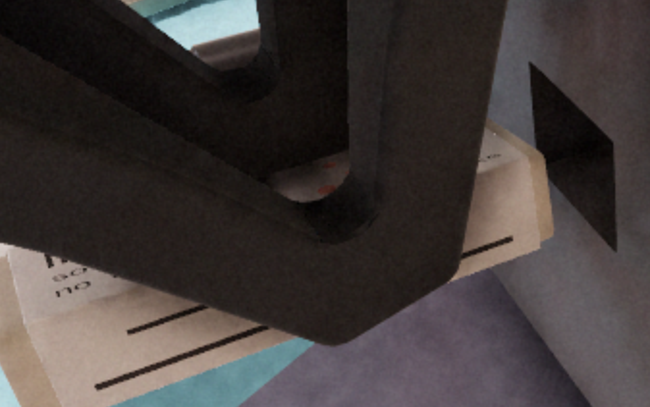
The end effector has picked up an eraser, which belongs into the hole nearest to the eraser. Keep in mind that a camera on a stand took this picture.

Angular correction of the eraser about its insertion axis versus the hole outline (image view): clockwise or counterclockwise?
clockwise

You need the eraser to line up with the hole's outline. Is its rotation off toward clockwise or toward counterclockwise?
It's off toward counterclockwise.

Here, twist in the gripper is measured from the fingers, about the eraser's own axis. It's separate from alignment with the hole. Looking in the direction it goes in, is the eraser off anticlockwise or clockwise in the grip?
anticlockwise

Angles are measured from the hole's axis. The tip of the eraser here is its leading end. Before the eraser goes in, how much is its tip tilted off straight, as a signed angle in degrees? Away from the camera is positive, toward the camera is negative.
+3°

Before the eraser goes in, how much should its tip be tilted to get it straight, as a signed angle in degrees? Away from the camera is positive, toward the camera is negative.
-3°
